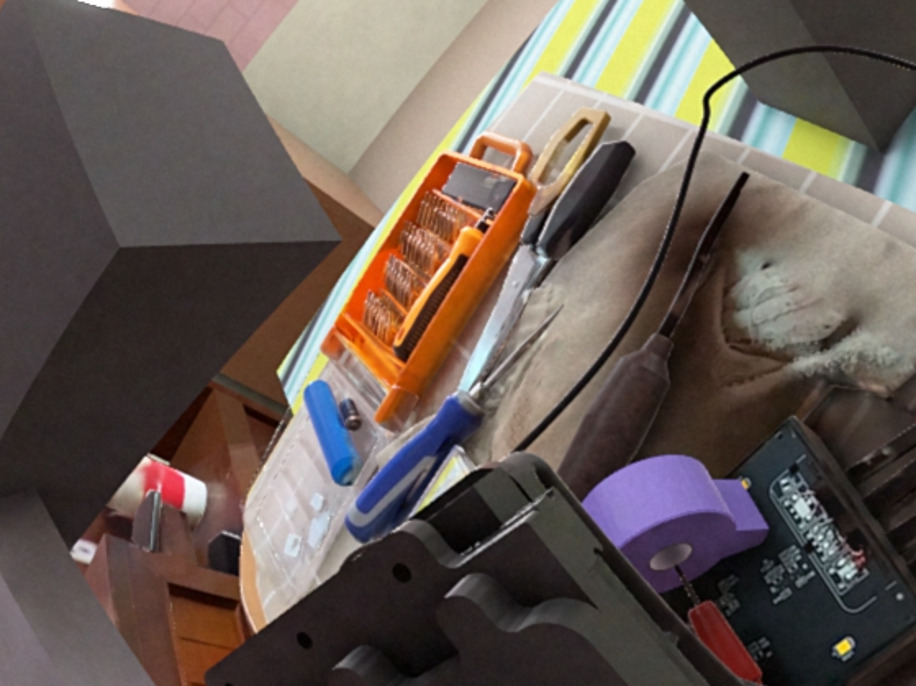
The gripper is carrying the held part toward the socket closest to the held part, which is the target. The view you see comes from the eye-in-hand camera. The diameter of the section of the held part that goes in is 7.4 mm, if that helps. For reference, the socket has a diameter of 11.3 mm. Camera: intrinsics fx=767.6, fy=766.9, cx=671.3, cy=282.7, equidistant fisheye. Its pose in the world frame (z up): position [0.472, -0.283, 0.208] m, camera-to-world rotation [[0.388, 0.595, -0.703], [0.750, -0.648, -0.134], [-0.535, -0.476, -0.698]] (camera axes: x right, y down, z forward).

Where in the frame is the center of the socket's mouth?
(670, 557)

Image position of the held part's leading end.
(674, 562)

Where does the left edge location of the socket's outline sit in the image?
(650, 566)

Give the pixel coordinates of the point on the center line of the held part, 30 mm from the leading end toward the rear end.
(732, 663)

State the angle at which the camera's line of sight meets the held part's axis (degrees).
79°

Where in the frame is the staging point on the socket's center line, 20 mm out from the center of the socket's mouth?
(703, 621)

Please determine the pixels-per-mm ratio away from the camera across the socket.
1.8

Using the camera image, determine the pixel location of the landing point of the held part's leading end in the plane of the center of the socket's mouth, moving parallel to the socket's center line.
(672, 559)

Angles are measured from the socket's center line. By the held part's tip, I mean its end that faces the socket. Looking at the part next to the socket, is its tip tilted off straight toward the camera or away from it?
Its tip is tilted off toward the camera.

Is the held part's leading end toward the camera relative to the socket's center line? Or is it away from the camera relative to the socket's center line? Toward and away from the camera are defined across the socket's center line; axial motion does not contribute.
away

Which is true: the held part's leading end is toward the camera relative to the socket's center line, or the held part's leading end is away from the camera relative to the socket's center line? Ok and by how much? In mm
away, 1.9 mm

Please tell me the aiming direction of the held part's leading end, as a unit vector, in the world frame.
[-0.96, 0.06, 0.26]

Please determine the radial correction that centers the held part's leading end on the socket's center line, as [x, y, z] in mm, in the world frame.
[0.0, 0.6, 1.8]

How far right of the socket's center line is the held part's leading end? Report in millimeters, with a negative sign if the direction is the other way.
0.2

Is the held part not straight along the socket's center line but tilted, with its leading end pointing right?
no

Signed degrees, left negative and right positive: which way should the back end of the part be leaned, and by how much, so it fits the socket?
-3°

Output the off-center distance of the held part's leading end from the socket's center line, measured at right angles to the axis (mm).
1.9 mm
